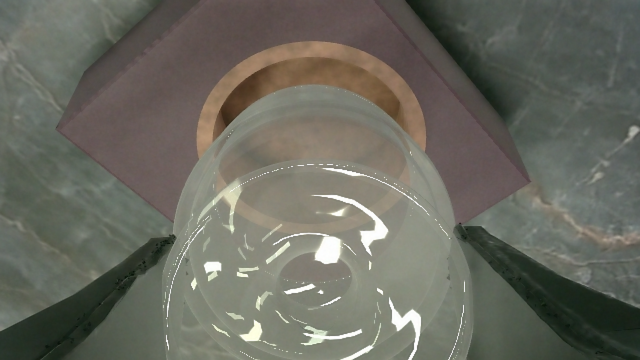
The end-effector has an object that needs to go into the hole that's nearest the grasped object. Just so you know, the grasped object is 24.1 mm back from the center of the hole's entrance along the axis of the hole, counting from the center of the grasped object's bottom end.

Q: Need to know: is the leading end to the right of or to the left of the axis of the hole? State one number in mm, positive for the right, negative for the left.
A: 0.1
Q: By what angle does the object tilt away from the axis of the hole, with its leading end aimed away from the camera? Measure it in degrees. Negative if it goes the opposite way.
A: 24
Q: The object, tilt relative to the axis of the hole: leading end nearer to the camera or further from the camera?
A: further
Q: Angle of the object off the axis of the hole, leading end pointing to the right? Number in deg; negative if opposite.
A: 0
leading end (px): [313, 188]
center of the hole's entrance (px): [311, 146]
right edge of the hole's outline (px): [410, 143]
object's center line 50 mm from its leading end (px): [314, 227]
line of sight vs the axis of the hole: 33°
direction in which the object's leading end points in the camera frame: [-0.01, -0.19, 0.98]
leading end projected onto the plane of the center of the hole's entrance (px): [312, 148]
